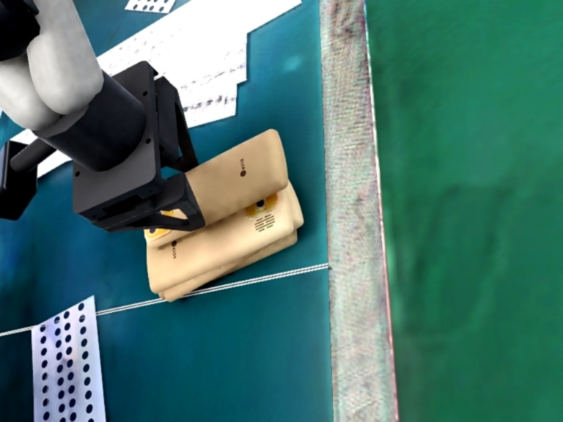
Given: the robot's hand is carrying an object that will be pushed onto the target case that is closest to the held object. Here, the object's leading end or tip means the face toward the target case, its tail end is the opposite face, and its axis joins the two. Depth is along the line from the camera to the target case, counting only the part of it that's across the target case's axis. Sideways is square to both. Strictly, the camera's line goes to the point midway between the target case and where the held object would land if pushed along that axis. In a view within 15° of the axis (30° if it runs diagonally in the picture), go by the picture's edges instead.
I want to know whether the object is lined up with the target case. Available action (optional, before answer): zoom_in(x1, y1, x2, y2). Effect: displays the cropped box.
zoom_in(60, 60, 360, 360)
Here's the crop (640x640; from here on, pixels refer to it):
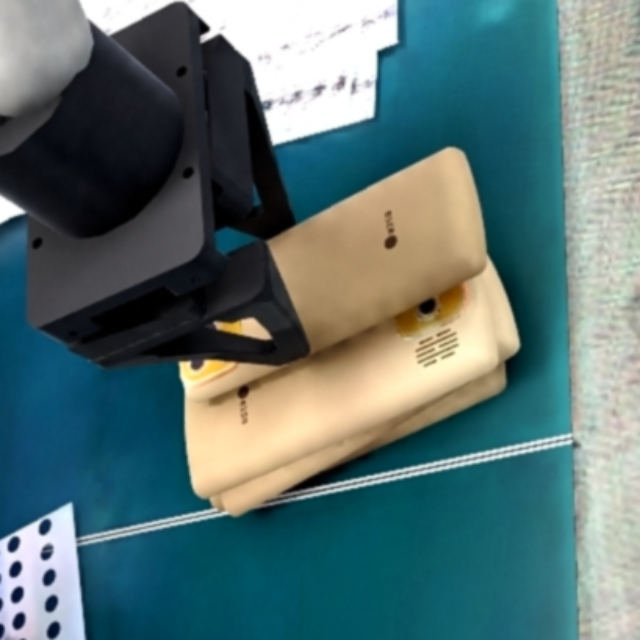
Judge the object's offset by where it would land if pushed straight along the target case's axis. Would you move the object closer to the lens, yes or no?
Yes
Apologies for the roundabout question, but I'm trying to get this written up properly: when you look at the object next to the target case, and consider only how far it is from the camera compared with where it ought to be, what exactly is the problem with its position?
It's too far from the camera
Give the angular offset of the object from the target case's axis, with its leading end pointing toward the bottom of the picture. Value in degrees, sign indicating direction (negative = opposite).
-1
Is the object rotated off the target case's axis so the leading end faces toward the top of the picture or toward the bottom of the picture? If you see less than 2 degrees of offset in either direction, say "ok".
ok
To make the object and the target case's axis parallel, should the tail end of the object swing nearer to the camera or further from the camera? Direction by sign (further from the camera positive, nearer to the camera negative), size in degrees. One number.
-1
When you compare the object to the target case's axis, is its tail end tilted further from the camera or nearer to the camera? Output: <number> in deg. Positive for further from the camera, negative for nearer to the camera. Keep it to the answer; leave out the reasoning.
1
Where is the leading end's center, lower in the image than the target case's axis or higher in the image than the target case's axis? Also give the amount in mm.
higher, 27.1 mm
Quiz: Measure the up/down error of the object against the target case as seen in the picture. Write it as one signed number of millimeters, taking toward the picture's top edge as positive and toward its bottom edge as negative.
+27.1 mm
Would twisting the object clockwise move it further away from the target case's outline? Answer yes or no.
Yes
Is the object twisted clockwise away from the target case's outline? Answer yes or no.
Yes
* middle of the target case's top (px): x=321, y=366
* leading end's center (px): x=325, y=281
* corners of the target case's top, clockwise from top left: x=181, y=378, x=456, y=241, x=482, y=351, x=190, y=486
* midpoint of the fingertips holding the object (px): x=288, y=292
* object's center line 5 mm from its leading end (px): x=317, y=276
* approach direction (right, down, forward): [0.48, 0.39, 0.79]
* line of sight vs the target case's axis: 42 degrees
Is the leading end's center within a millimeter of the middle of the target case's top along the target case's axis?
no
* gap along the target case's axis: 8.0 mm
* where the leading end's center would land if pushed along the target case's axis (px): x=337, y=290
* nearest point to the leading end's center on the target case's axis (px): x=308, y=358
